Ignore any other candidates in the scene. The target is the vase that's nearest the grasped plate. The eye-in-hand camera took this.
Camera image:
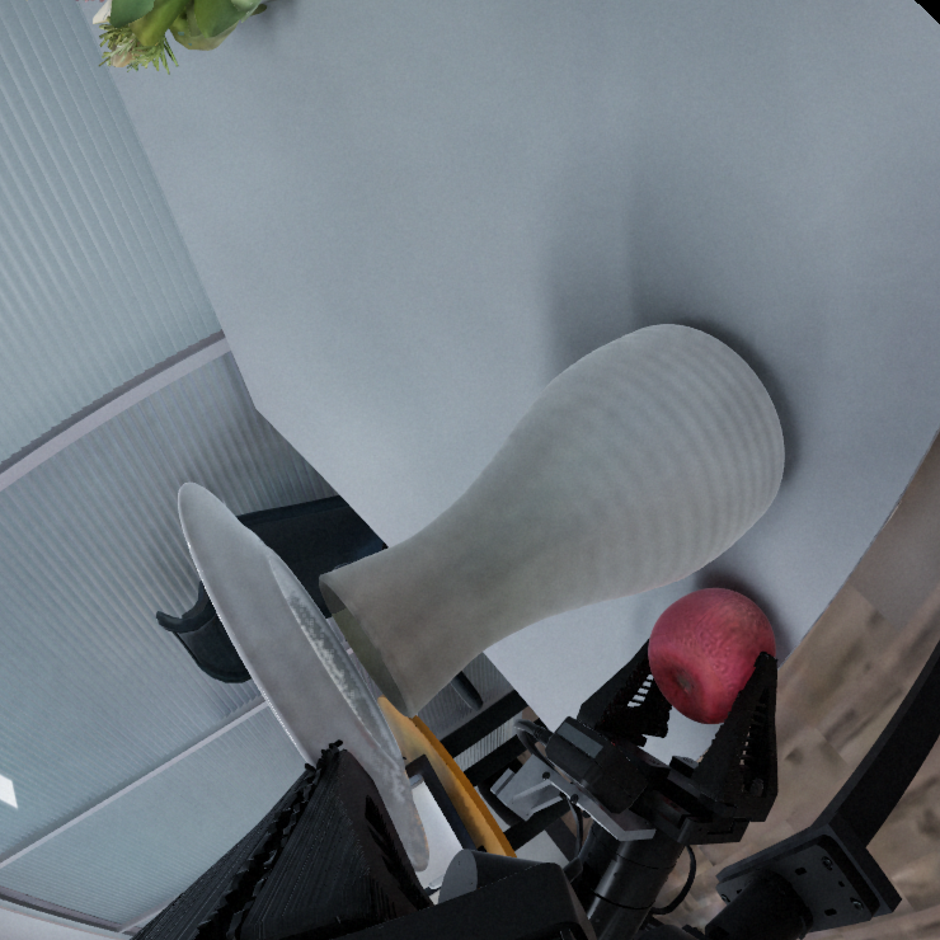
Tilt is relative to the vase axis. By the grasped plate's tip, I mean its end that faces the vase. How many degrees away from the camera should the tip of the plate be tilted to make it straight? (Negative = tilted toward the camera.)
10°
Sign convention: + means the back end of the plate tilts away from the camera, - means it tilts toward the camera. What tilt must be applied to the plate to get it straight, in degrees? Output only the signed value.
-10
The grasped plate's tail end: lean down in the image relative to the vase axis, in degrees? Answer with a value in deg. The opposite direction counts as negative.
-1
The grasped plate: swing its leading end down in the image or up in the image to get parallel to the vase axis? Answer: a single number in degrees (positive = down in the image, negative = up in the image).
-1
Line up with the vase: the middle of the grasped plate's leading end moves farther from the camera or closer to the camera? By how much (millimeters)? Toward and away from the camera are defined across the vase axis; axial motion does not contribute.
Can't tell exactly from this view: probably between 10.0 mm closer and 6.0 mm farther. I'd look again from closer, or from another side.
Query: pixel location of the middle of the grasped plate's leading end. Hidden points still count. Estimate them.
(337, 656)
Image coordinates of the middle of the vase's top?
(363, 648)
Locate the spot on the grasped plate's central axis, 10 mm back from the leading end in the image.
(313, 671)
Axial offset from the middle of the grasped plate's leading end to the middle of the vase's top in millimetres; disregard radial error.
9.1 mm
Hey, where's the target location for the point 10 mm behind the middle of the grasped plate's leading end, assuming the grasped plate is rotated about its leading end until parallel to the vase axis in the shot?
(313, 672)
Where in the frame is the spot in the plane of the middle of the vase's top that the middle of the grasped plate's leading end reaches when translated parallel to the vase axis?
(358, 642)
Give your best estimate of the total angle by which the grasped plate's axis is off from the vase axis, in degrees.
11°
